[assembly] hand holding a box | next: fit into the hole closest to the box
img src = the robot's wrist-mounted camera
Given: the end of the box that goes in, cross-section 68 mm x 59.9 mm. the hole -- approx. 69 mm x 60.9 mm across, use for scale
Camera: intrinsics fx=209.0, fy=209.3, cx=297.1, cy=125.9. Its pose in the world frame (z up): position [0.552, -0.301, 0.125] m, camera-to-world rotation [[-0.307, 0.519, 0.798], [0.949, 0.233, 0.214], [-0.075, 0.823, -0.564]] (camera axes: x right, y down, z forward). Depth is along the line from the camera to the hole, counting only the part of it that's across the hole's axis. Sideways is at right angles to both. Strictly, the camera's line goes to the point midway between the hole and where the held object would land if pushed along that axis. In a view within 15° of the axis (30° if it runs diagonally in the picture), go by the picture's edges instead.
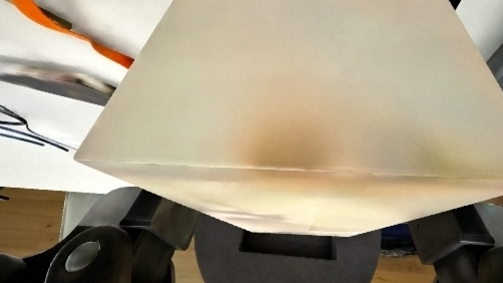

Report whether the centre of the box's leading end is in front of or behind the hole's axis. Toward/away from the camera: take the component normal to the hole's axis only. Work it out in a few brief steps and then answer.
Leading end at [301, 190], hole at [292, 210]
Gap along the axis ≈ 12.1 mm
Pushed straight in, it lands at [299, 195]
Its miss has a component of 16.8 px away from the viewer
Scale that way ≈ 1.28 px/mm
Offset = 16.8 / 1.28 = 13.1 mm
Final answer: Behind

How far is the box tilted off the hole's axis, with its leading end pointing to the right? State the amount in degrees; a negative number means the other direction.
5

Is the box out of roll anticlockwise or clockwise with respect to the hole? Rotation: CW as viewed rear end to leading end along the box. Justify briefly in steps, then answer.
Across its leading end, its midline runs from [257, 188] to [346, 192]
Matched to the hole, that would run from [257, 187] to [346, 194]
So it's rolled about 2° anticlockwise
Final answer: Anticlockwise

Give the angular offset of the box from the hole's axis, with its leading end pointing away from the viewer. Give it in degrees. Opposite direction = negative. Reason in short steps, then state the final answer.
If it were straight, the box would be seen about 19° from end-on
It's seen about 14° from end-on
Its rear end leans 19 - 14 = 5° toward the viewer, so its leading end points away from the viewer
Final answer: 5

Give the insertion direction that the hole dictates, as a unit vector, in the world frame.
[0.98, 0.19, 0.00]

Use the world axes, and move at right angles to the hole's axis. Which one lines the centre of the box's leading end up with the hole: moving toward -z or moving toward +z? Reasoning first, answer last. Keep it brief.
Move to the right ≈ -0.8 mm, along [-0.18, 0.93, 0.33]
Move away from the viewer ≈ -13.2 mm, along [-0.06, 0.32, -0.94]
z: -0.8 × 0.33 + -13.2 × -0.94 = 12.1 mm
Final answer: +z

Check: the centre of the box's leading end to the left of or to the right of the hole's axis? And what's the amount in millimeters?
Right, 0.8 mm

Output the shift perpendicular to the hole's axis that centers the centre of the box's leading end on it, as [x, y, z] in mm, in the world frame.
[1.0, -5.0, 12.2]

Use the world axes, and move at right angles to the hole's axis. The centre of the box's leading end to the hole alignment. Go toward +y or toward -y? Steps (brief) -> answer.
Move to the right ≈ -0.8 mm, along [-0.18, 0.93, 0.33]
Move away from the viewer ≈ -13.2 mm, along [-0.06, 0.32, -0.94]
y: -0.8 × 0.93 + -13.2 × 0.32 = -5.0 mm
Final answer: -y
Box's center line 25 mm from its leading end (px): [302, 181]
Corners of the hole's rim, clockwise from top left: [255, 168], [334, 177], [336, 260], [238, 251]
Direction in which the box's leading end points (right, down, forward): [0.00, 0.51, 0.86]
